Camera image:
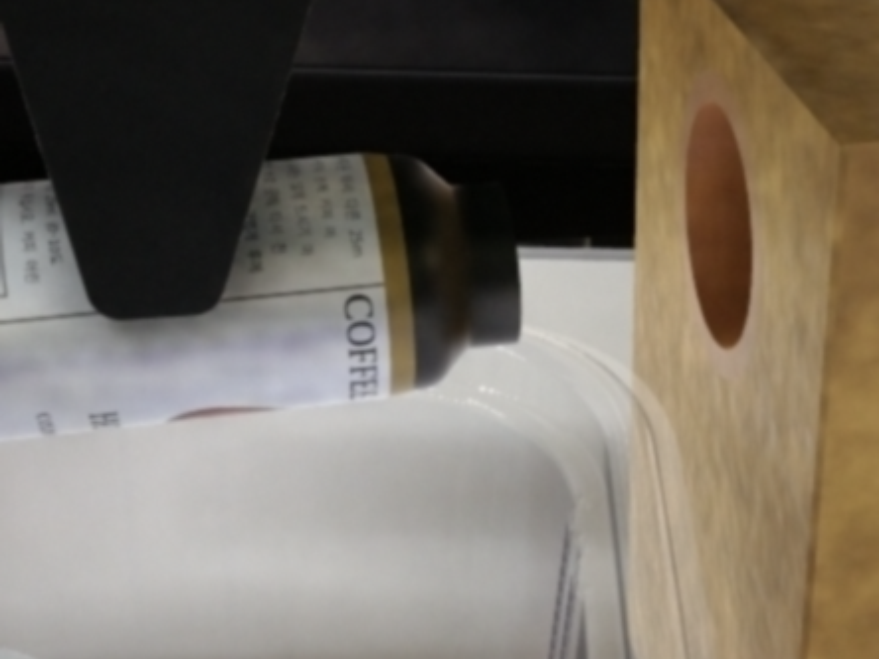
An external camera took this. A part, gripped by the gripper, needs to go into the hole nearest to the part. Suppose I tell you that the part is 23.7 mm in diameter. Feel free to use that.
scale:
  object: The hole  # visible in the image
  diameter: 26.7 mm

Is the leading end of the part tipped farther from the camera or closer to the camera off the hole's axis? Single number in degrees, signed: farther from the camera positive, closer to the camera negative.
-0.7
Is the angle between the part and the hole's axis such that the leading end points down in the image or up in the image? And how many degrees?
up, 0.7°
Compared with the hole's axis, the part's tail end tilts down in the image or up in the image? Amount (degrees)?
down, 0.7°
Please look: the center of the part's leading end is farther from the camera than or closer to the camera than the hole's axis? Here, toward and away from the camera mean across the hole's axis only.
closer
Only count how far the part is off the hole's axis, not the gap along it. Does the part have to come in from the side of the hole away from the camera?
No
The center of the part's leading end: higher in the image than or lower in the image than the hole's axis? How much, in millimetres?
lower, 2.0 mm
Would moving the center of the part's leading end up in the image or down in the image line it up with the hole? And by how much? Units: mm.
up, 2.0 mm
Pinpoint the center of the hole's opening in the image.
[716, 226]
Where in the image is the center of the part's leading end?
[506, 263]
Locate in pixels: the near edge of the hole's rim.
[751, 222]
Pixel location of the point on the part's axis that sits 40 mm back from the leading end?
[87, 304]
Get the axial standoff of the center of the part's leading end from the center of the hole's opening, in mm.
25.4 mm
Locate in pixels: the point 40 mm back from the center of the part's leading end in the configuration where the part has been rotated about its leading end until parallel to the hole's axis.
[86, 298]
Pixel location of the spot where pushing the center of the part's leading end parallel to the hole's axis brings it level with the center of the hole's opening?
[754, 242]
